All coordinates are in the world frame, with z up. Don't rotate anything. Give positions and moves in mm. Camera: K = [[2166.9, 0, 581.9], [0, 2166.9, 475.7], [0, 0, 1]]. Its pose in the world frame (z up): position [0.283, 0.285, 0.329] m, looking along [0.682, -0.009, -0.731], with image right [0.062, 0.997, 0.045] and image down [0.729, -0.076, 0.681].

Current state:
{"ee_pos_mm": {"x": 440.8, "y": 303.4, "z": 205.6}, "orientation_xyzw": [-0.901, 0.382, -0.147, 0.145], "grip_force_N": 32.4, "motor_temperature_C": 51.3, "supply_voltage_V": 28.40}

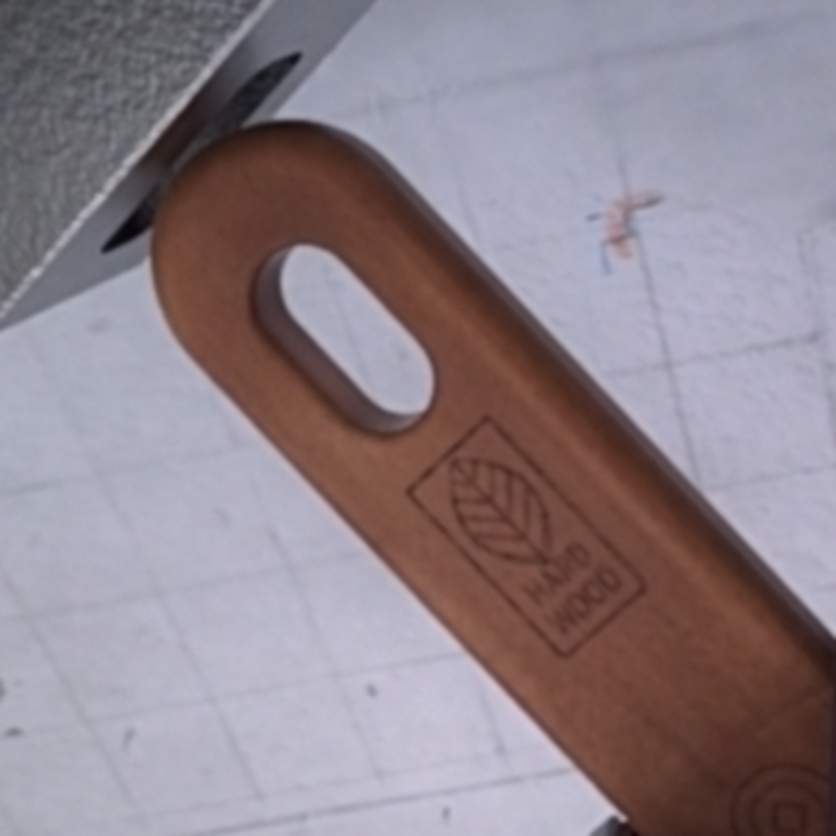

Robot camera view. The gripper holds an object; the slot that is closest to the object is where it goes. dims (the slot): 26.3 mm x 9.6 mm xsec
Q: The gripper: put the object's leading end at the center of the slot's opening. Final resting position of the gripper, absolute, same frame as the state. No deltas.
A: {"x": 441.5, "y": 303.7, "z": 204.1}

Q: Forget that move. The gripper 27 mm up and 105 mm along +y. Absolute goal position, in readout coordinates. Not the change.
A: {"x": 440.8, "y": 408.4, "z": 232.6}
